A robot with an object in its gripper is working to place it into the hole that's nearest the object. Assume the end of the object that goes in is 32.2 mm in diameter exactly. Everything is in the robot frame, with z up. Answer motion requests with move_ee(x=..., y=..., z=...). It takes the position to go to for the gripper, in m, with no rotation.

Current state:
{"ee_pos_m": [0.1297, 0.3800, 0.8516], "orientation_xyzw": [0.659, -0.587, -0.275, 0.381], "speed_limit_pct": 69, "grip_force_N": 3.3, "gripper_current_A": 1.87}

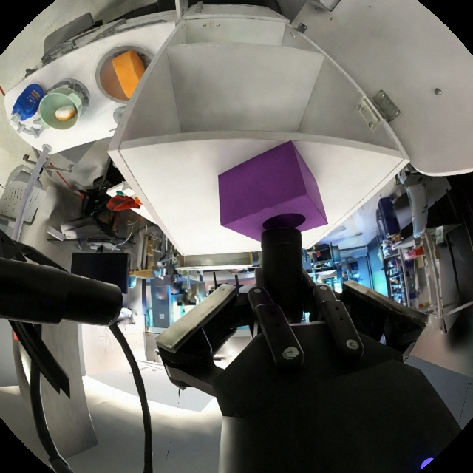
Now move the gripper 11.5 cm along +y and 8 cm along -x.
move_ee(x=0.0497, y=0.4950, z=0.8516)
